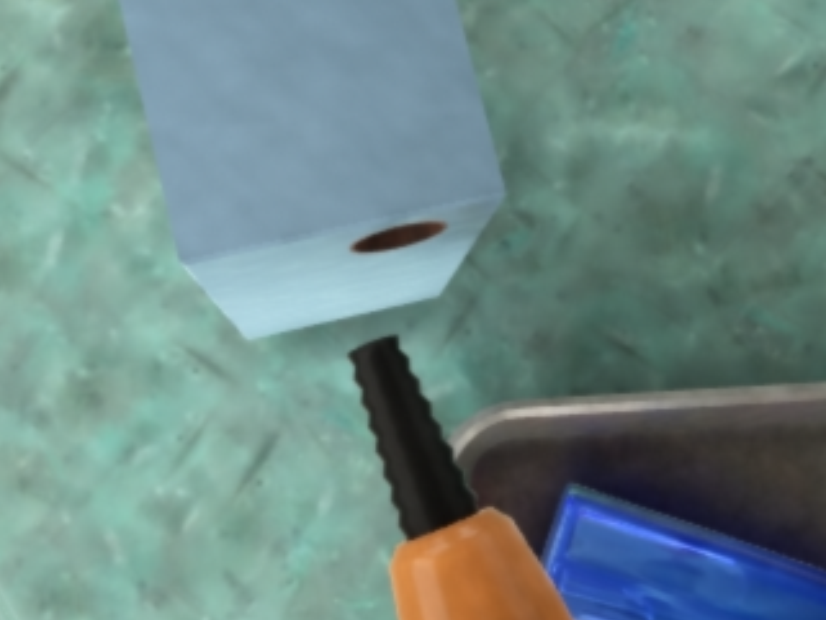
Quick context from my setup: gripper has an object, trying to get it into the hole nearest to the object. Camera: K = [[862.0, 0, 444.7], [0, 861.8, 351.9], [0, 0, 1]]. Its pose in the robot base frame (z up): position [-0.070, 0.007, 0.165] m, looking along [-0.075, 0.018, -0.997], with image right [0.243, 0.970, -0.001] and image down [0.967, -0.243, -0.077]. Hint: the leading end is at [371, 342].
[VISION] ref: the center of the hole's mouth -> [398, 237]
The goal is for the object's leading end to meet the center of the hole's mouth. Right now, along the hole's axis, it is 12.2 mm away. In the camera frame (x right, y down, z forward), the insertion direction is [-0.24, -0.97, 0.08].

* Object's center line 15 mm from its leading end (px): [416, 458]

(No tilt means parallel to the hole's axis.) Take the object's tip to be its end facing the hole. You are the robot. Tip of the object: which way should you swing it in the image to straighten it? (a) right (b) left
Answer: a

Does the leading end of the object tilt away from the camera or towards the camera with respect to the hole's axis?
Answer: Away

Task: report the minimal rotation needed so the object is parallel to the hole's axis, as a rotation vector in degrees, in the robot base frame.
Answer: [0, 4, -8]

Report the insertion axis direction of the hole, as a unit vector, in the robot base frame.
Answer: [-1.00, 0.00, 0.00]
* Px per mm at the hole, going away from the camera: 1.8

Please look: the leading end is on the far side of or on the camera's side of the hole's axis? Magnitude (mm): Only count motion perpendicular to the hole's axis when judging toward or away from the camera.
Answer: 2.1 mm to the camera's side

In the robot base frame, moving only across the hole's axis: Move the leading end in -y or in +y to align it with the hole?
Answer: +y
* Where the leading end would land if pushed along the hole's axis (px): [347, 246]
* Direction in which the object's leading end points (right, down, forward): [-0.37, -0.92, 0.15]
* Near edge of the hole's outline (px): [397, 227]
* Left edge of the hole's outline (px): [353, 248]
